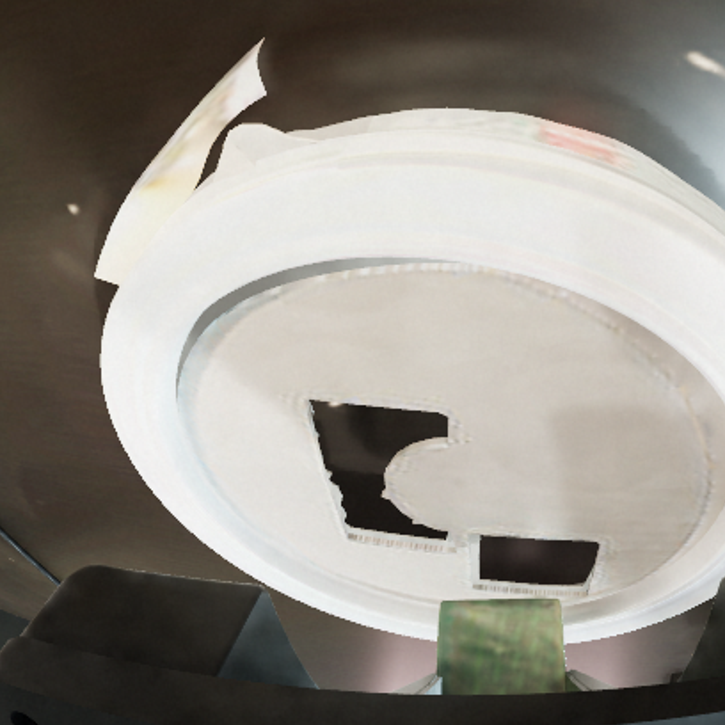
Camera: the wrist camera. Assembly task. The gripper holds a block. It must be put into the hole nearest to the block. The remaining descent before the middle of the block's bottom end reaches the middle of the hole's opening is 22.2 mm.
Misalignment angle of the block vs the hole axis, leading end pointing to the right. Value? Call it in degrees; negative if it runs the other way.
-6
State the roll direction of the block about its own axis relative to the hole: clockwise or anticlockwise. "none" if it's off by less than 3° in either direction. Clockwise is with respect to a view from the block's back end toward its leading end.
none
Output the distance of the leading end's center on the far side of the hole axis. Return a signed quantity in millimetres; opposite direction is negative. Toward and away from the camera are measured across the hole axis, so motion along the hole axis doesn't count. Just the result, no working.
-12
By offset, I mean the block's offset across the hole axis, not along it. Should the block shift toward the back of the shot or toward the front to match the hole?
Toward the back
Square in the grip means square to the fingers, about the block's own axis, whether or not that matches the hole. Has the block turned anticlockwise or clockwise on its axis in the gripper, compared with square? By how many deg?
1° anticlockwise
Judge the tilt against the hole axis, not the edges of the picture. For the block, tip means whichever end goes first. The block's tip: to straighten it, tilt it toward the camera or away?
Away, by 5°.
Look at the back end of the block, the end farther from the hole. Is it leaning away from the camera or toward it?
Away
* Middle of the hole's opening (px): (532, 568)
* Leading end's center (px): (501, 617)
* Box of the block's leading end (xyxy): [438, 595, 561, 634]
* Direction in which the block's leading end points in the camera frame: [-0.01, -0.67, 0.74]
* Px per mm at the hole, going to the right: 3.4
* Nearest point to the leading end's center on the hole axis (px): (527, 636)
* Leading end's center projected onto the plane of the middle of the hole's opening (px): (508, 546)
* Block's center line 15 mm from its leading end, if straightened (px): (496, 668)
